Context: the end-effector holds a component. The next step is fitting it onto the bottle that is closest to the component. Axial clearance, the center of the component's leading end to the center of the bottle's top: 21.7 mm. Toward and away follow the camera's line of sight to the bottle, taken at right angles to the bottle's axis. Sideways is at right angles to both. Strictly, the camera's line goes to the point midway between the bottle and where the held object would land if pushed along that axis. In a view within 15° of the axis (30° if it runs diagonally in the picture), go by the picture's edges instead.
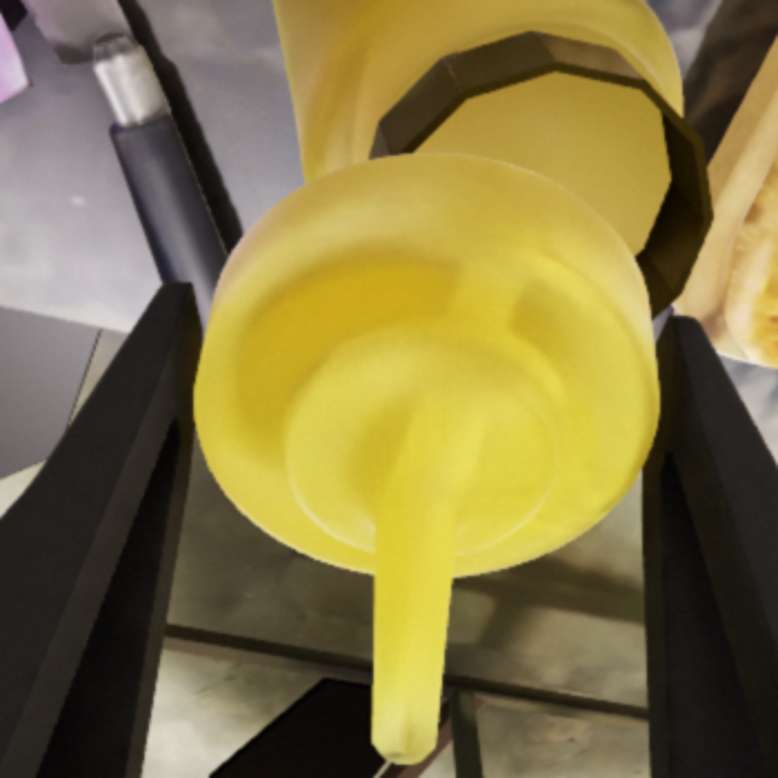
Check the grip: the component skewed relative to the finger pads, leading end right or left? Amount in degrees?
1 degree right

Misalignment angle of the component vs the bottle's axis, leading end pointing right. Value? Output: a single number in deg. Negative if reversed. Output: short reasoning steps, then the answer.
Leading end at (427, 338)
50 mm back along its center line: (407, 712)
If it were straight, that would be at (526, 653)
The difference has a component of 138.3 px left
At about 11.23 px/mm, that's 138.3 / 11.23 = 12.3 mm
Its rear end leans asin(12.3 / 50) = 14° that way, so its leading end points right
=> 14

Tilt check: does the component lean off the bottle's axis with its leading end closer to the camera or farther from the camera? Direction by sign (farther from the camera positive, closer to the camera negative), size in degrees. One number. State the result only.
-4

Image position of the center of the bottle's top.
(545, 231)

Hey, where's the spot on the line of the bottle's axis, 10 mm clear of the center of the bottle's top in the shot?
(565, 266)

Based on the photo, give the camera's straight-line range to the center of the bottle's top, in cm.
16.3 cm

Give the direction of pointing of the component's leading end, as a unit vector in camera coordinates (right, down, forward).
[0.06, -0.62, 0.78]

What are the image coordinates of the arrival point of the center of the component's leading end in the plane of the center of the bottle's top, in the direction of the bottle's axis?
(400, 255)

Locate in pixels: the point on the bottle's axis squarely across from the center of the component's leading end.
(591, 311)
